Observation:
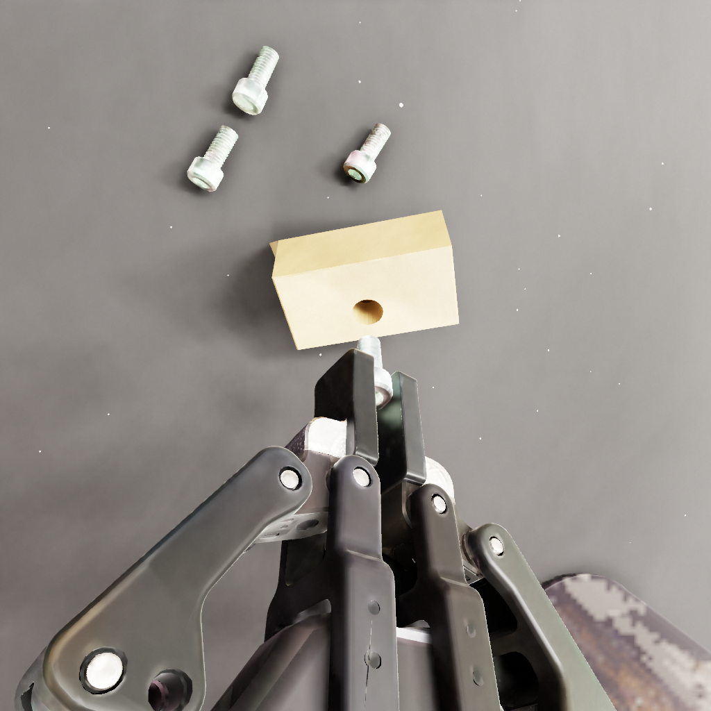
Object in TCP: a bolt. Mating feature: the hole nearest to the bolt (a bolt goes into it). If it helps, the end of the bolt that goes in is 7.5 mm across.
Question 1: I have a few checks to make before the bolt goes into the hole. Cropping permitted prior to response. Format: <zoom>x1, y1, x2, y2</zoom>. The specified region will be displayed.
<zoom>290, 270, 410, 390</zoom>
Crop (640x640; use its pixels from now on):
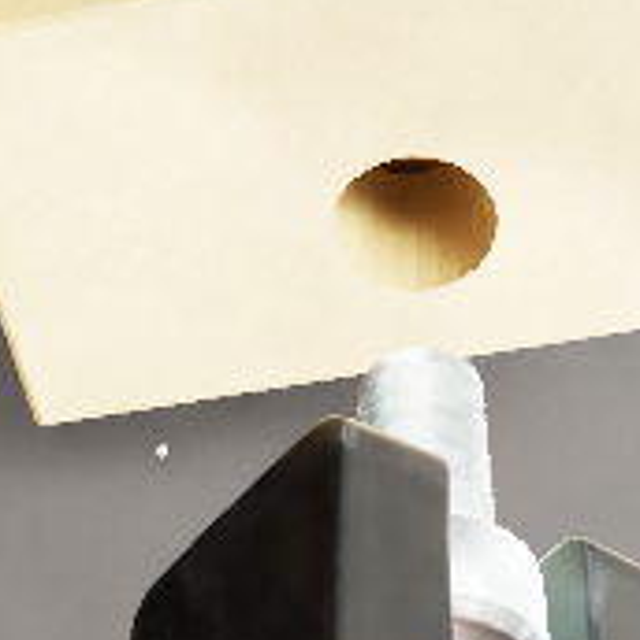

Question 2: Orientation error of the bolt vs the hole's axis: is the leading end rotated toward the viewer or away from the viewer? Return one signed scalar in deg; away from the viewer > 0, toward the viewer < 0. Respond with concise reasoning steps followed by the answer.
Leading end at (420, 394)
10 mm back along its center line: (428, 508)
If it were straight, that would be at (426, 505)
The difference has a component of 3.6 px away from the viewer
At about 12.73 px/mm, that's 3.6 / 12.73 = 0.3 mm
Its back end leans asin(0.3 / 10) = 2° that way, so its leading end points toward the viewer
Answer: -2

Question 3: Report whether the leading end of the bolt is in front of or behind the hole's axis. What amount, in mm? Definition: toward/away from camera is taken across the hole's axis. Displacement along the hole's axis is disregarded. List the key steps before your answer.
Leading end at (420, 394), hole at (414, 225)
Gap along the axis ≈ 21.9 mm
Pushed straight in, it lands at (409, 183)
Its miss has a component of 42.1 px toward the viewer
Scale that way ≈ 12.11 px/mm
Offset = 42.1 / 12.11 = 3.5 mm
Answer: 3.5 mm in front
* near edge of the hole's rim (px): (410, 156)
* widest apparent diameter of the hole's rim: 169 px
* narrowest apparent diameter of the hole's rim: 134 px
